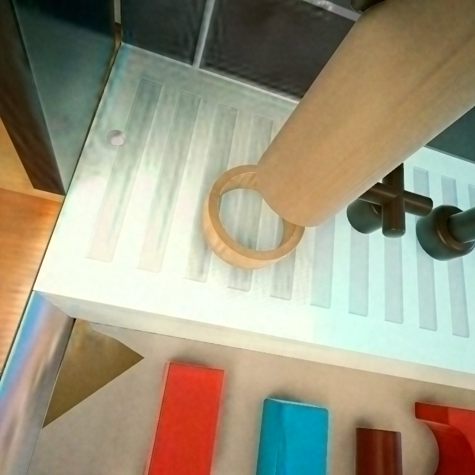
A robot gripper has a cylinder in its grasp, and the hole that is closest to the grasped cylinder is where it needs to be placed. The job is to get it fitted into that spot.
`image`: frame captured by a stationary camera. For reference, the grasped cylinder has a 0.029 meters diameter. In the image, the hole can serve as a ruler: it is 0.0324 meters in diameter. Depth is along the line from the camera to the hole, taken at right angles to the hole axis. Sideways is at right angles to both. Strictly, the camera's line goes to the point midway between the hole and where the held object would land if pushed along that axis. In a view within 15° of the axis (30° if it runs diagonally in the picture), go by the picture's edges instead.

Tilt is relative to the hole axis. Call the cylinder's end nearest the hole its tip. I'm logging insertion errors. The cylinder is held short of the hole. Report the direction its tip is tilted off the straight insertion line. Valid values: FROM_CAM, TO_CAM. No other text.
TO_CAM
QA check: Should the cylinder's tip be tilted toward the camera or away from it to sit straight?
The tip should be tilted 9.4° away from the camera.
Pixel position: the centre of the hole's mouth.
(259, 210)
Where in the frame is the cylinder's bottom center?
(297, 186)
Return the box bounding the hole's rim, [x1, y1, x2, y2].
[218, 172, 297, 250]
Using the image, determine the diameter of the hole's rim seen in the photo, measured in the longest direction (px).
84
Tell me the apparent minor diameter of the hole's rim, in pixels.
73
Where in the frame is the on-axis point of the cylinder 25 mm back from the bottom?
(347, 133)
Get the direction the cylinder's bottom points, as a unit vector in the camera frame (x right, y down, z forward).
[-0.37, 0.42, 0.83]
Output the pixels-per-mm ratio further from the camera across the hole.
2.2
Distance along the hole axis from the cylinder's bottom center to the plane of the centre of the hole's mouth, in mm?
29 mm
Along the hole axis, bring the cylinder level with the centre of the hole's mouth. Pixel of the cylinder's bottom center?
(265, 219)
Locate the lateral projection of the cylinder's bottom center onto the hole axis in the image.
(289, 175)
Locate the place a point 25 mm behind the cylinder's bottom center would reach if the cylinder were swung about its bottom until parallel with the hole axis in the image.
(340, 141)
